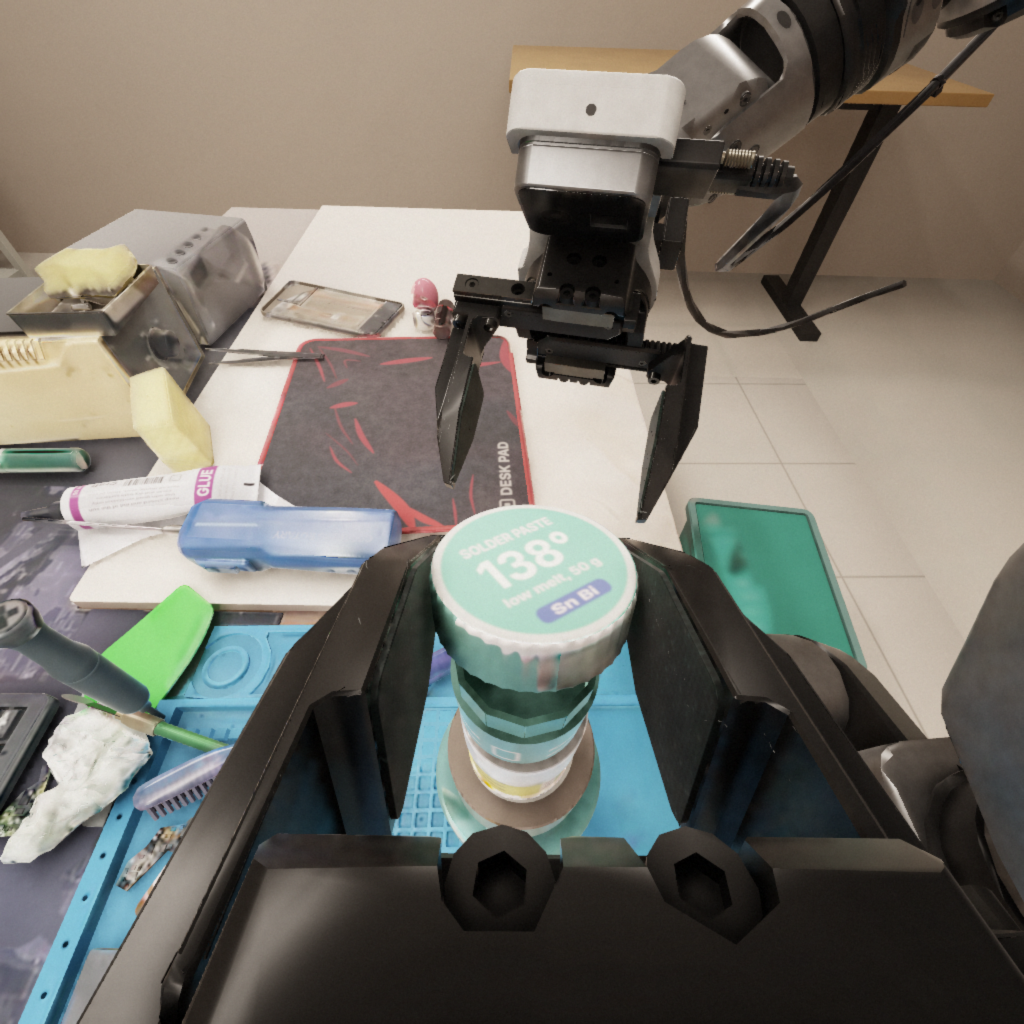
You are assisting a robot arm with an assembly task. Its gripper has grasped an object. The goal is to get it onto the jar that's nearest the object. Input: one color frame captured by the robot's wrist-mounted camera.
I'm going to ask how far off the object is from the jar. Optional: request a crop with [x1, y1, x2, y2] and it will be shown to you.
[380, 470, 700, 790]
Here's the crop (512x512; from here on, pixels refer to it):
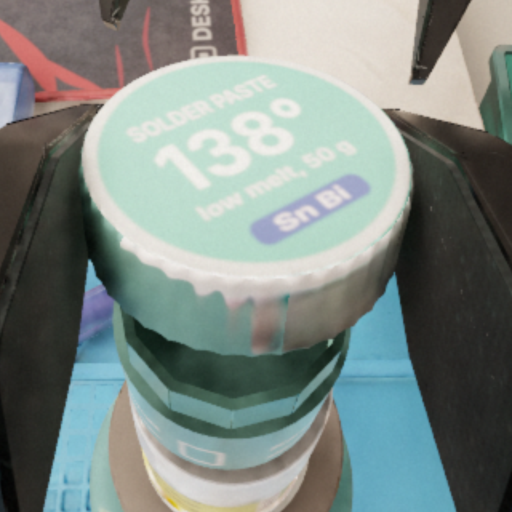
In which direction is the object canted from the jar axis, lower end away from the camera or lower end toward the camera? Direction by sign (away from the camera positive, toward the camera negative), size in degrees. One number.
-15
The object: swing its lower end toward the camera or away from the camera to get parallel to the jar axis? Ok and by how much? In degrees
away, 15 deg
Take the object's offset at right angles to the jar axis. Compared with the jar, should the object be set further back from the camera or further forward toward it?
Further forward
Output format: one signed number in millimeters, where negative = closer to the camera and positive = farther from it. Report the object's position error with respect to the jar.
1.7
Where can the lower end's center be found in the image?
[241, 221]
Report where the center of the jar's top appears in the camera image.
[234, 285]
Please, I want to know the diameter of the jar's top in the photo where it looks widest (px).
237 px
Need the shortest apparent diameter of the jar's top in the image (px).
223 px
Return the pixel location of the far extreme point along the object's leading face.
[252, 123]
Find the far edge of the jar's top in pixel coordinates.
[245, 182]
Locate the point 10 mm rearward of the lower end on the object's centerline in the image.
[245, 160]
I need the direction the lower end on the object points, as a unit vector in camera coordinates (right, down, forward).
[-0.03, 0.81, 0.58]
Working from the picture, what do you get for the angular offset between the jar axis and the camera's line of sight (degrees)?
23 deg
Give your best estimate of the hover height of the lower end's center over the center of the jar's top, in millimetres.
15.3 mm
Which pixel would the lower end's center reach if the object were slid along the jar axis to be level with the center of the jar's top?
[235, 273]
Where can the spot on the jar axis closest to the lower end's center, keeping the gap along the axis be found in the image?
[240, 233]
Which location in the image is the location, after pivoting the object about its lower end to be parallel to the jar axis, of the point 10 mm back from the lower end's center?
[245, 178]
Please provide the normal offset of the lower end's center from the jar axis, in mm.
1.7 mm
